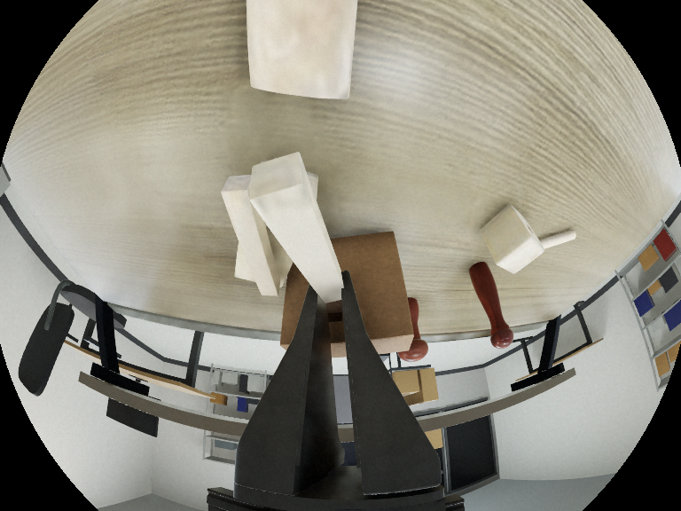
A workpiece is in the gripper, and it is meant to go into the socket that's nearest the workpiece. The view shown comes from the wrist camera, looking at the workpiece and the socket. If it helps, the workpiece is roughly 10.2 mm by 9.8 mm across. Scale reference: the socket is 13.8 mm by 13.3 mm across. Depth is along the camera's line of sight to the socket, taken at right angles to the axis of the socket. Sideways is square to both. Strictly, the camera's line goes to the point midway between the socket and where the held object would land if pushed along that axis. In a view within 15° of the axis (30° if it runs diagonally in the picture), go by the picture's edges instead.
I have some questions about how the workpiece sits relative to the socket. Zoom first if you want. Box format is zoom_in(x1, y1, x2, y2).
zoom_in(250, 190, 390, 330)
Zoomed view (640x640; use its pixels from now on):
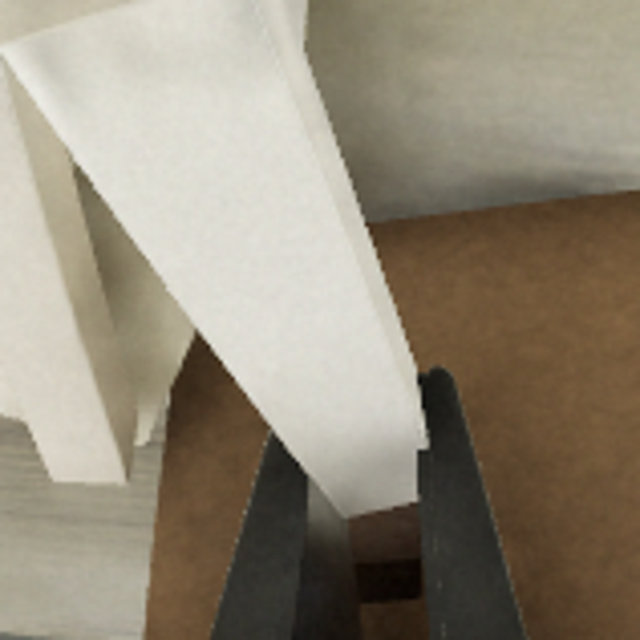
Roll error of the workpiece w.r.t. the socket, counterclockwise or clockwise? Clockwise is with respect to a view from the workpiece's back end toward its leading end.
counterclockwise
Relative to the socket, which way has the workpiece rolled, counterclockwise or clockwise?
counterclockwise
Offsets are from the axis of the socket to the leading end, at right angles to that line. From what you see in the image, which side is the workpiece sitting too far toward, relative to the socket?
The right
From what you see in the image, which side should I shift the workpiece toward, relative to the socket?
The left
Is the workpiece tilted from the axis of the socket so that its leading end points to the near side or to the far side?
far side
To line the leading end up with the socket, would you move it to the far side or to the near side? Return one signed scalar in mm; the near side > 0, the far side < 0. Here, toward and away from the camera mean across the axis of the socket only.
-2.9
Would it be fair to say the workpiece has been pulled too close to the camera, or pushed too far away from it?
pulled
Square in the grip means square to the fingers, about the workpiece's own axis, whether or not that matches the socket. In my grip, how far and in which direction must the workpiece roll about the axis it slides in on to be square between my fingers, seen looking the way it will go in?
8° clockwise
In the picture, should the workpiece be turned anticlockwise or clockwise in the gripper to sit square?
clockwise
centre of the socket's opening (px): (359, 549)
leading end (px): (385, 459)
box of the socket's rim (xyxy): [297, 491, 422, 608]
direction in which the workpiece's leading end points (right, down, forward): [0.14, 0.44, 0.89]
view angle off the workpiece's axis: 20 deg
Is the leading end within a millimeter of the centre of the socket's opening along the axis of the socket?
no
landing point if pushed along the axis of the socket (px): (418, 549)
